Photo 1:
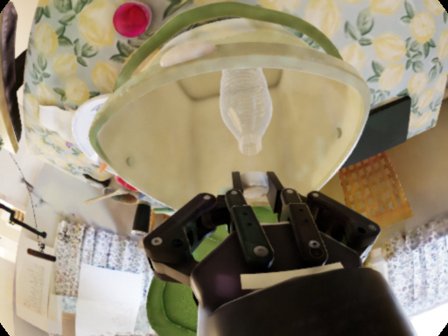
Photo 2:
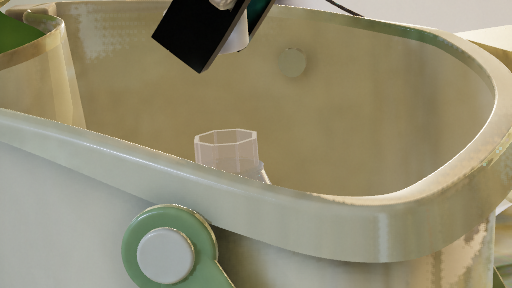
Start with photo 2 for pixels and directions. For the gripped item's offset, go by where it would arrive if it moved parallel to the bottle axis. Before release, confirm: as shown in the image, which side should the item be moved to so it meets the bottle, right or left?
Right
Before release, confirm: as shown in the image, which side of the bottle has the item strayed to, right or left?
Left
